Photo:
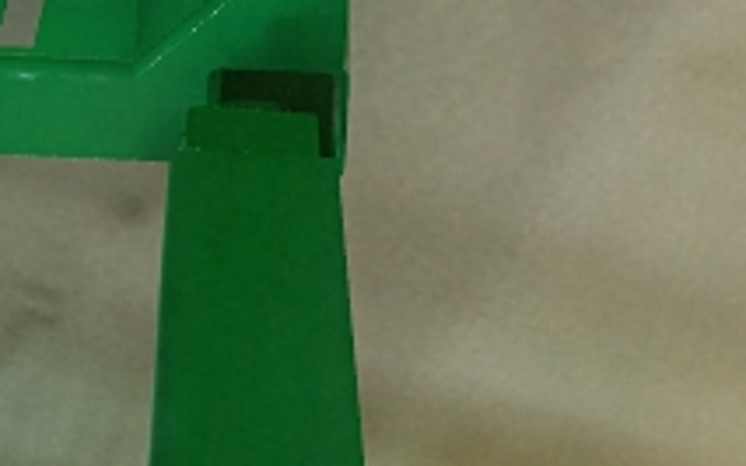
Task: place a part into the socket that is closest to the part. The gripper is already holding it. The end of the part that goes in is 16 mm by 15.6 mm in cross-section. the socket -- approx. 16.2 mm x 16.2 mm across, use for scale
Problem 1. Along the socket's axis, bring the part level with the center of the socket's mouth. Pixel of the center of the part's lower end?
[250, 119]

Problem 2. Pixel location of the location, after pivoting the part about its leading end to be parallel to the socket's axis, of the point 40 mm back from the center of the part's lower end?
[220, 401]

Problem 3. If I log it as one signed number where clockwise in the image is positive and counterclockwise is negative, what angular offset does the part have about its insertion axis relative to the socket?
5°

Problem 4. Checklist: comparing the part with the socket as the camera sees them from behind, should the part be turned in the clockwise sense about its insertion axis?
No

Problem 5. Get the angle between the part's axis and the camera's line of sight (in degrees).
36 degrees

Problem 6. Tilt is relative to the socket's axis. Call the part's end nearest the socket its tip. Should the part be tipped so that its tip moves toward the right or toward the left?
Its tip should move toward the right.

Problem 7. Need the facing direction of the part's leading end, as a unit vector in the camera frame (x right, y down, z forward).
[-0.07, -0.64, 0.76]

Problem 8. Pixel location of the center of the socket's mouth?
[272, 124]

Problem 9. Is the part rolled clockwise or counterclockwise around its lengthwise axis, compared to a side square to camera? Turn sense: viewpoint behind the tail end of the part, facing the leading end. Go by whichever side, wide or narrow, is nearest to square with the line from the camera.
clockwise

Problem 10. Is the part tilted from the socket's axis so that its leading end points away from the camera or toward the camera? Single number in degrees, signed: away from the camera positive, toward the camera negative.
1

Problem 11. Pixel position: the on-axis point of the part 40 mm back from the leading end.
[247, 397]

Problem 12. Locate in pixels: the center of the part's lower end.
[246, 161]

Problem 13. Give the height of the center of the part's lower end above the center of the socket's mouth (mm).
9 mm
